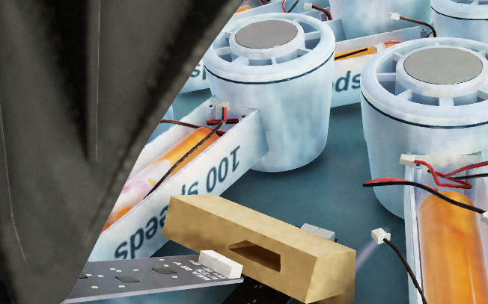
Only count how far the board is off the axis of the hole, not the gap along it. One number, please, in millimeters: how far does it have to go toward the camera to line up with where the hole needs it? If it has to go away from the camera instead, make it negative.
+4 mm
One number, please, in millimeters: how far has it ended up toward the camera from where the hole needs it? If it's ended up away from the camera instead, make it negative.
-4 mm
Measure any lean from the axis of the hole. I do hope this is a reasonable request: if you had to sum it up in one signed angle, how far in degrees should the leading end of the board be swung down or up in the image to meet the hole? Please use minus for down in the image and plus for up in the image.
+3°
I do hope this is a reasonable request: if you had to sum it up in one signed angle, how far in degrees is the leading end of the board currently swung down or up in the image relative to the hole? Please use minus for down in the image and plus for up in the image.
-3°
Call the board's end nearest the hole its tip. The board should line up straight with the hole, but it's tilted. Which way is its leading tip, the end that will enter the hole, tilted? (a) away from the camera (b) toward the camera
b
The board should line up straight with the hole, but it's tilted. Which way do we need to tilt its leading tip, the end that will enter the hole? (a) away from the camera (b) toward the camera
a
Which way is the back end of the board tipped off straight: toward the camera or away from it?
The back end is tipped away from the camera.
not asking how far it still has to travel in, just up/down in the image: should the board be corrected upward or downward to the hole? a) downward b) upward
b
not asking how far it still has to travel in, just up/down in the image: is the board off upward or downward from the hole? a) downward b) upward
a
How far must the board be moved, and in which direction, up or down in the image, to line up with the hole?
1 mm up
